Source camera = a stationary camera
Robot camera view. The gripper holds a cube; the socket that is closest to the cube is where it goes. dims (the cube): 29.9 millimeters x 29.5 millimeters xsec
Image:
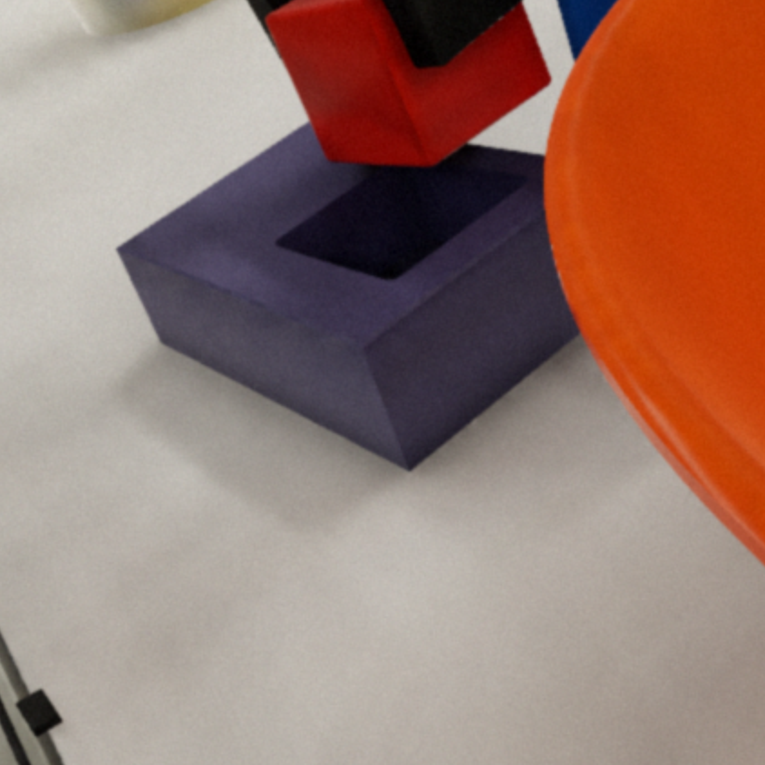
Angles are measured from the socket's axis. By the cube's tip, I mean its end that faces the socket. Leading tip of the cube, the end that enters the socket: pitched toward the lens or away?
Toward the lens

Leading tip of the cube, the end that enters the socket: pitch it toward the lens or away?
Away

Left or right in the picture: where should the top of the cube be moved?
Right

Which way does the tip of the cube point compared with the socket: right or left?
Right

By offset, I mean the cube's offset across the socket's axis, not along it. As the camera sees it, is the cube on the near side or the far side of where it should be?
the far side

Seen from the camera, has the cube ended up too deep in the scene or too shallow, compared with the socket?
Too deep

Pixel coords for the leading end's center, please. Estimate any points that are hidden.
(435, 125)

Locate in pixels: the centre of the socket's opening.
(396, 212)

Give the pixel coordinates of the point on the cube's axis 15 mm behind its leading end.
(404, 48)

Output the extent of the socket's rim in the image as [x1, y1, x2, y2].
[270, 154, 533, 282]

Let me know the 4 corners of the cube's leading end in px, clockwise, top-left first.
(325, 164), (440, 87), (556, 82), (431, 171)

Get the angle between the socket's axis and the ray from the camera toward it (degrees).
64 degrees

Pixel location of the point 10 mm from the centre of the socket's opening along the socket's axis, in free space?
(377, 160)

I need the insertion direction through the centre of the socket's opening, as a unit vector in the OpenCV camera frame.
[0.39, 0.82, 0.42]

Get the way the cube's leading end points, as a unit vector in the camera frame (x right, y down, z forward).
[0.44, 0.84, 0.33]

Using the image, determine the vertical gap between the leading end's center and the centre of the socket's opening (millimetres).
4 mm

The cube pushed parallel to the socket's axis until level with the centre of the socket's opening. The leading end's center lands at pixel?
(442, 147)

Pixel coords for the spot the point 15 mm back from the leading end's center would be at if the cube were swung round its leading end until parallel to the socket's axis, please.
(411, 48)
